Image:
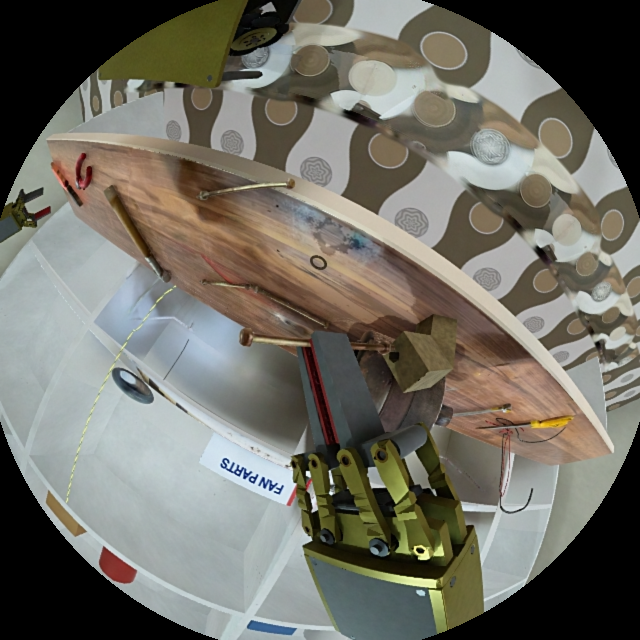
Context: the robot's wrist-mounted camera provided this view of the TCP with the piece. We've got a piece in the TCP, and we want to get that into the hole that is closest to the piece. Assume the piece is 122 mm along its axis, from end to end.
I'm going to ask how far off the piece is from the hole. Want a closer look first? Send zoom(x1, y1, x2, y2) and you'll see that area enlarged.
zoom(320, 300, 420, 400)
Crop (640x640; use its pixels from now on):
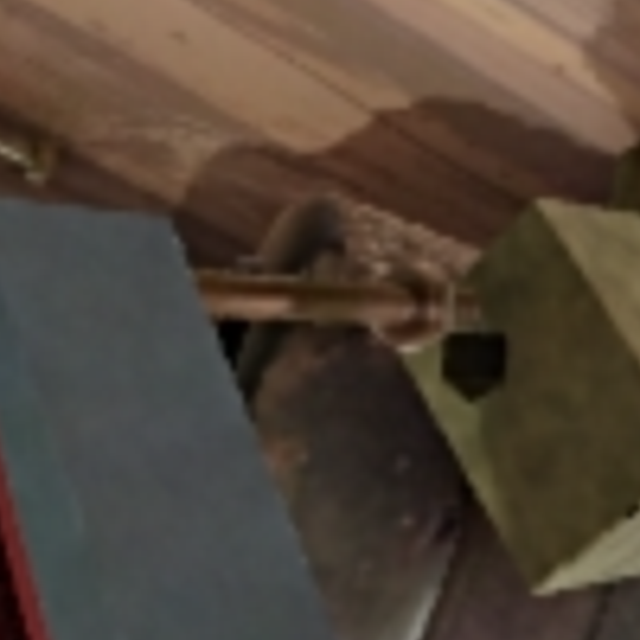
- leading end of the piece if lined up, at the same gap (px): x=463, y=357
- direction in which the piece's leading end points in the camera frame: [0.77, 0.12, 0.63]
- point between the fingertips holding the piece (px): x=18, y=291
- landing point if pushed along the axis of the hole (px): x=477, y=309
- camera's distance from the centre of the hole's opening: 18.9 cm
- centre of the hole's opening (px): x=473, y=357
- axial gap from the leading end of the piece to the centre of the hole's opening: 0.21 cm
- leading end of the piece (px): x=466, y=308
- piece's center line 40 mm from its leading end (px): x=261, y=296
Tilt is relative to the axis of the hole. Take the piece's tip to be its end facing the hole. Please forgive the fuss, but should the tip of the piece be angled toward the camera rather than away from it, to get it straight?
Yes
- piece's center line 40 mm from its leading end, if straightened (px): x=239, y=293
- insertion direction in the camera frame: [0.82, 0.13, 0.56]
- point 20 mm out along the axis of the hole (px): x=371, y=355
